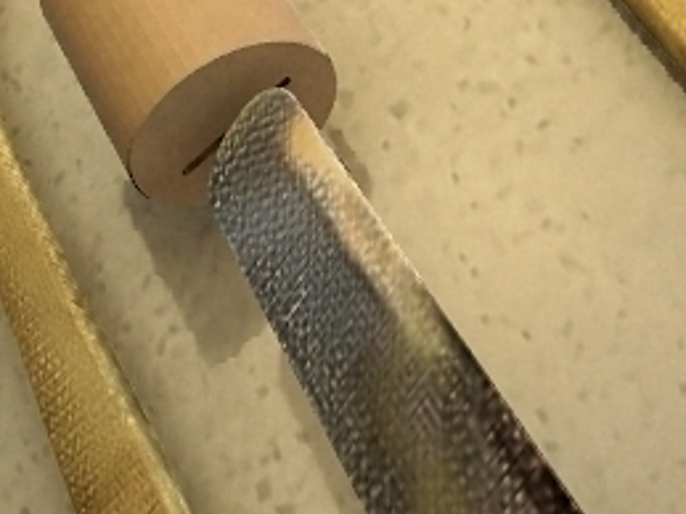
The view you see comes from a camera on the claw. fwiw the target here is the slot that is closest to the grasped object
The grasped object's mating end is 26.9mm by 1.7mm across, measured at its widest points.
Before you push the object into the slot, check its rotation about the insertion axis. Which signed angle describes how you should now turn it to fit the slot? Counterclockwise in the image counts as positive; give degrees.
-13°
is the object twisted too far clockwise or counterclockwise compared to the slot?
counterclockwise
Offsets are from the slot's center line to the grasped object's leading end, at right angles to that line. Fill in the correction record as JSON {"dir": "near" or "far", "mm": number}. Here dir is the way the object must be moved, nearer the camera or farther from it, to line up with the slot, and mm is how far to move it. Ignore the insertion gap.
{"dir": "far", "mm": 5.7}
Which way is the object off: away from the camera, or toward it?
toward
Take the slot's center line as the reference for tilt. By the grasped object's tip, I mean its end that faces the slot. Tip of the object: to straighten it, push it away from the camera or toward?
Toward
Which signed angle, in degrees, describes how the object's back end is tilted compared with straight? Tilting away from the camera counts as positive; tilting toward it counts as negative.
-19°
